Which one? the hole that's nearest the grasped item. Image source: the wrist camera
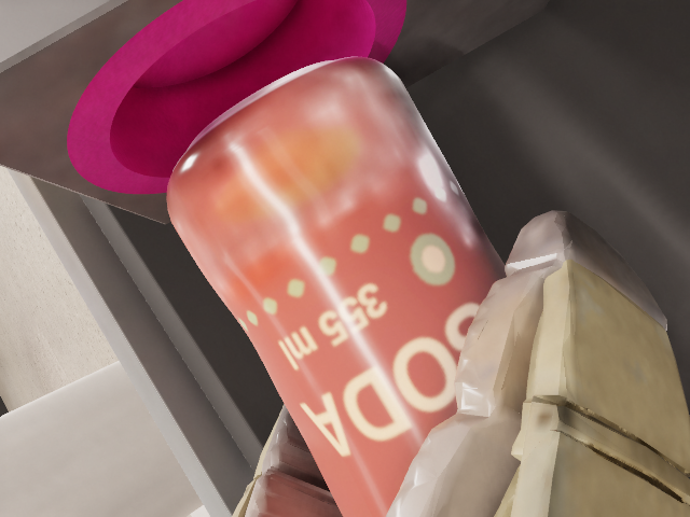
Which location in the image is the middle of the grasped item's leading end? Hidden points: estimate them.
[271, 127]

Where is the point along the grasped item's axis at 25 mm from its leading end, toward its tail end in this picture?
[322, 210]

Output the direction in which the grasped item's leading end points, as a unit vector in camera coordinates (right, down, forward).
[-0.52, -0.85, 0.08]

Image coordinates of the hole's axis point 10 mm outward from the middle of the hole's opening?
[273, 134]

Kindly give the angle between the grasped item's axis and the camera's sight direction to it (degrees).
68

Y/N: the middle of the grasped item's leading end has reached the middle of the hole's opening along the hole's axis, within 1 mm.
no

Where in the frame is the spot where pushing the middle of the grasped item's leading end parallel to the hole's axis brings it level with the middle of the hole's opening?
[264, 113]

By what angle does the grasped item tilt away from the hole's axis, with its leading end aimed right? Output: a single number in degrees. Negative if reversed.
-1

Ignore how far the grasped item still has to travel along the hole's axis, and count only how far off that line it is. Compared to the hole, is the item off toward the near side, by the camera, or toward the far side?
Toward the far side, 10.6 mm.

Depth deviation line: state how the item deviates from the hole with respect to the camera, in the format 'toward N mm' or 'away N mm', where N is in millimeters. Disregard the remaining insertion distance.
away 10.6 mm

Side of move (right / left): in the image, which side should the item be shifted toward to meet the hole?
Left

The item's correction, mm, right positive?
-0.7 mm
